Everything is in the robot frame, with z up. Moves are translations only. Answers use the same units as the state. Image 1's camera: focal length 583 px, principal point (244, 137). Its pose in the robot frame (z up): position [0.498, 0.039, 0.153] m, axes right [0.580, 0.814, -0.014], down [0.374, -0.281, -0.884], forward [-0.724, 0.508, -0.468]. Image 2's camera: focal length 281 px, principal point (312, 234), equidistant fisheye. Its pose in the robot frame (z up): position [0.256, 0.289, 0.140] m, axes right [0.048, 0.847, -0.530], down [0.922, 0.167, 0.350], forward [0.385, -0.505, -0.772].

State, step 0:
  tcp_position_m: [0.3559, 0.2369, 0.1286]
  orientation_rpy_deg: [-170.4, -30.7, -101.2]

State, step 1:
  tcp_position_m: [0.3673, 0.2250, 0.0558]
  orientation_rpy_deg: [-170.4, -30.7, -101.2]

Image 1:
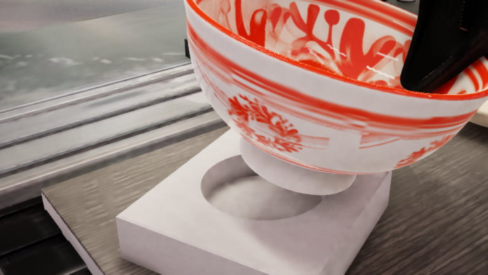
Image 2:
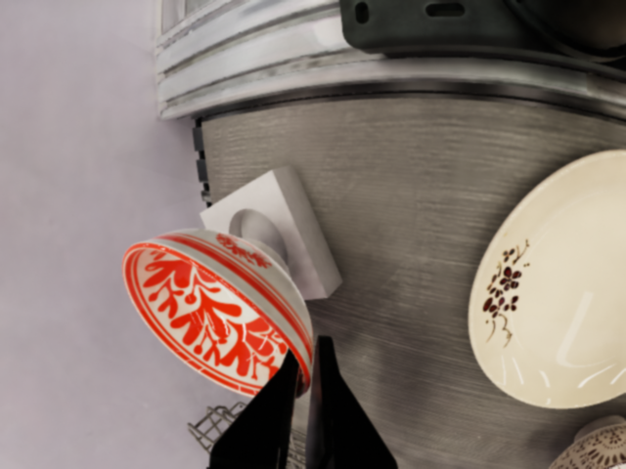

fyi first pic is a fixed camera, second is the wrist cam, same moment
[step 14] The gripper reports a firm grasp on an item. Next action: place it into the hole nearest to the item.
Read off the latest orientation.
[-170.4, -30.7, -101.2]
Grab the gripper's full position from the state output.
[0.3673, 0.2250, 0.0558]
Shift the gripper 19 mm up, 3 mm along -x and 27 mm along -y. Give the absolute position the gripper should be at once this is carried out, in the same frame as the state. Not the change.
[0.3643, 0.1980, 0.0748]
